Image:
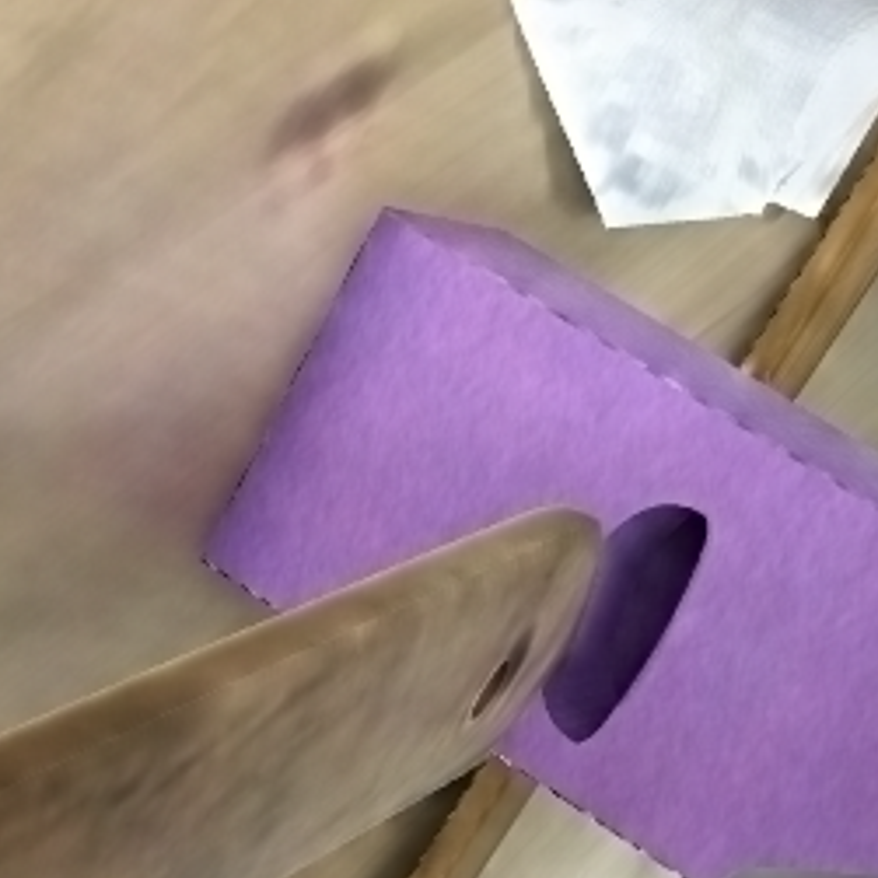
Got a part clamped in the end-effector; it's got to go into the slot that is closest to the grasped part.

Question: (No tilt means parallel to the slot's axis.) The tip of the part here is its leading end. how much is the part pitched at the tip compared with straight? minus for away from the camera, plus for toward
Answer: -2.1°

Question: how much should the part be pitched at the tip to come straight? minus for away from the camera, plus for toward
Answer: +2.1°

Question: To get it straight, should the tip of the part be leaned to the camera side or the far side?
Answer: Lean it 2.1° to the camera side.

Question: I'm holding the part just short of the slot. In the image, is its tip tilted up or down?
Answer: Up

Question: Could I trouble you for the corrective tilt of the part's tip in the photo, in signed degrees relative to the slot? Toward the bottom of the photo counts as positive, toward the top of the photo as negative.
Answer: +5.5°

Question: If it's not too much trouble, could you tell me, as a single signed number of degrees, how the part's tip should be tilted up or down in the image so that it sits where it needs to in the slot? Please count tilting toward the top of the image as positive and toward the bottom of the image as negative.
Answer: -5.5°

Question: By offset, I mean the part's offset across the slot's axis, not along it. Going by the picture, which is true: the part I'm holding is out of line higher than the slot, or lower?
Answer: higher

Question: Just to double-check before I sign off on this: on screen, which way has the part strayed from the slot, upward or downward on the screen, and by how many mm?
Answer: Upward, 1.1 mm

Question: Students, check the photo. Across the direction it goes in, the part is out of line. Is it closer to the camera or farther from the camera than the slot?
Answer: Closer
